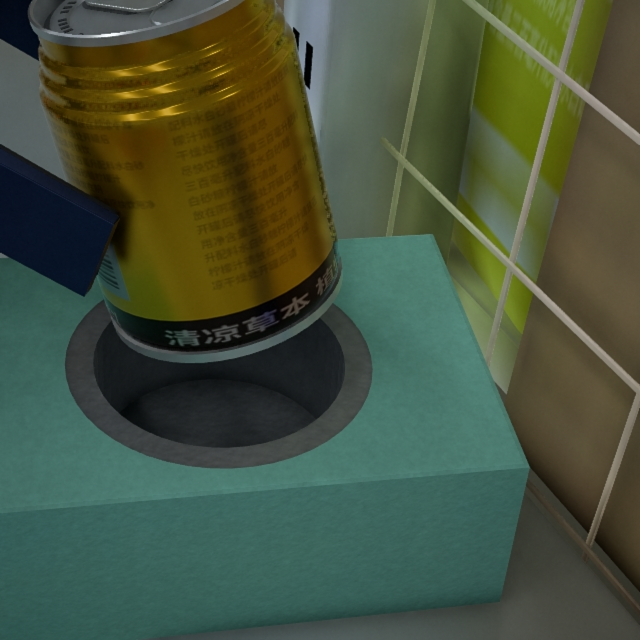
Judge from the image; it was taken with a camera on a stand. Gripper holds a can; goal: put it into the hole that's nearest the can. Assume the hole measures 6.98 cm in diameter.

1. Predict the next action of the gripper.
Swing the can's upper end 15° right and 5° to the near side, pivoting on its lower end. Move the can 9.2 mm to the near side. Then guide it straight in.

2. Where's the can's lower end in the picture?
[227, 292]

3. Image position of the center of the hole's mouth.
[220, 360]

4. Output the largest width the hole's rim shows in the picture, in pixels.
252 px

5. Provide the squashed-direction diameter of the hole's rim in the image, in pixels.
164 px

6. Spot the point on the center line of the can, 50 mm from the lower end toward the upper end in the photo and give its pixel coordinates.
[185, 132]

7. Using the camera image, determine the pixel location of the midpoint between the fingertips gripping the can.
[159, 180]

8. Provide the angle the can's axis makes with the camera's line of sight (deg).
58°

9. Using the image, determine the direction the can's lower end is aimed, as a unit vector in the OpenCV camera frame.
[0.19, 0.81, 0.55]

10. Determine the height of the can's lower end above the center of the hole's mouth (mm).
16.9 mm

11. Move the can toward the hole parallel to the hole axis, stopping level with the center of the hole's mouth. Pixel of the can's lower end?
[225, 339]
